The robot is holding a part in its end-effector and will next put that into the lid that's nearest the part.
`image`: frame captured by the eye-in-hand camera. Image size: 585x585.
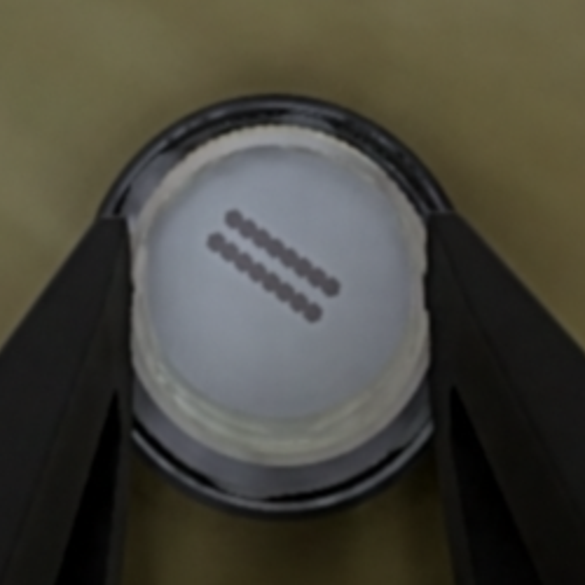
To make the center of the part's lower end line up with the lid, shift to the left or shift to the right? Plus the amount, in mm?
Right, 0.1 mm
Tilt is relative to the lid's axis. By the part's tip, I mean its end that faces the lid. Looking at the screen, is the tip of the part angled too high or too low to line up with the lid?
Too high
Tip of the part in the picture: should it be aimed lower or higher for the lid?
lower
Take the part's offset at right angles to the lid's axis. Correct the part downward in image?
Yes
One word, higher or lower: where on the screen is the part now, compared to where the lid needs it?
higher
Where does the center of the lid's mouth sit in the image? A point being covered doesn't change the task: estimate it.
[277, 294]
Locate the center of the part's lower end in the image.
[276, 272]
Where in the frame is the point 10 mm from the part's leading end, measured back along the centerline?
[278, 293]
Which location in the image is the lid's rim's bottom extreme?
[281, 511]
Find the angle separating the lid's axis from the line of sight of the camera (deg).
1.3°
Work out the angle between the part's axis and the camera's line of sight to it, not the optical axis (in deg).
10.9°
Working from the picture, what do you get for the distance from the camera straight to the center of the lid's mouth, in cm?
13.0 cm
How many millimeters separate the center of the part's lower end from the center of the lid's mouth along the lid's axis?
Unclear from nearly end-on: roughly 0 to 11 mm. A side view would help.
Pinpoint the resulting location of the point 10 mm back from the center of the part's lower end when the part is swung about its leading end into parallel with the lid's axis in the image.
[279, 270]
